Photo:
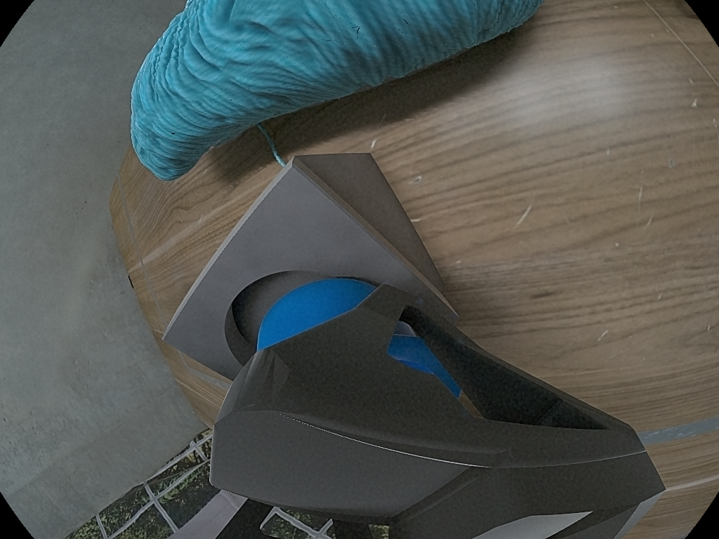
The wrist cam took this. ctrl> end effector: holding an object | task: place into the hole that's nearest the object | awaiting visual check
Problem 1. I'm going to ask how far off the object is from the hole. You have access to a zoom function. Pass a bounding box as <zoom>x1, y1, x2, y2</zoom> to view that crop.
<zoom>130, 179, 490, 539</zoom>
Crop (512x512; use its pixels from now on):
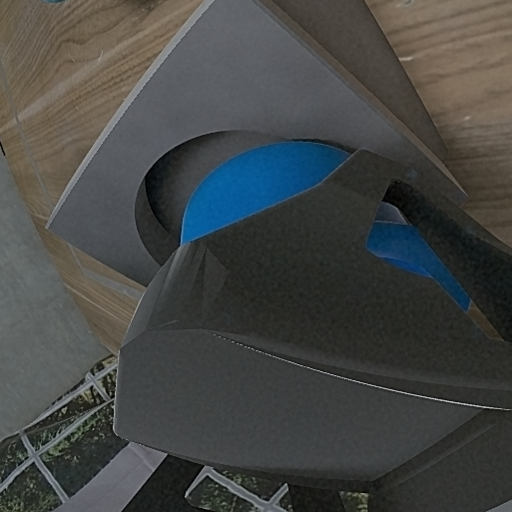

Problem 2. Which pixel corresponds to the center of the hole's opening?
[241, 226]

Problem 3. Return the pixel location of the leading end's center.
[285, 225]

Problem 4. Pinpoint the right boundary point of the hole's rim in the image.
[347, 216]

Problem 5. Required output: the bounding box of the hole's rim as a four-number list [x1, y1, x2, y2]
[134, 130, 347, 294]

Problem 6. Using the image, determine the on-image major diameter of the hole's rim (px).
213 px

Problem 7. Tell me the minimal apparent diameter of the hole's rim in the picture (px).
164 px

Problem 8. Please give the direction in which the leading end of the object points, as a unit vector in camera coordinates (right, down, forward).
[-0.24, -0.49, 0.84]

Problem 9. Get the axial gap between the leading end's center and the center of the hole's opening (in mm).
3.4 mm

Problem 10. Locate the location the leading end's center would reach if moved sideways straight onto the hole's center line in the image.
[241, 232]

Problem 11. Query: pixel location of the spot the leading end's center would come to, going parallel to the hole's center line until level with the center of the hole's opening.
[284, 219]

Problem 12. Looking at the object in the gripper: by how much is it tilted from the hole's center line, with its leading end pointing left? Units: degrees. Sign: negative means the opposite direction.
3

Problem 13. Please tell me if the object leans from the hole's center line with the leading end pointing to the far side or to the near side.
near side

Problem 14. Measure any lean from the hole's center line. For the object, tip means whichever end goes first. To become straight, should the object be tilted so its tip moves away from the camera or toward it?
It should be tilted so its tip moves away from the camera.

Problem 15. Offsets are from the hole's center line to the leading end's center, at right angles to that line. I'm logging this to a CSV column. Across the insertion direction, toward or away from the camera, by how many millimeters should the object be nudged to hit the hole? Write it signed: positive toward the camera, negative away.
-1.5

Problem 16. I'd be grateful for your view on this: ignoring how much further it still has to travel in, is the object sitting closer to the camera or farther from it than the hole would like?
closer
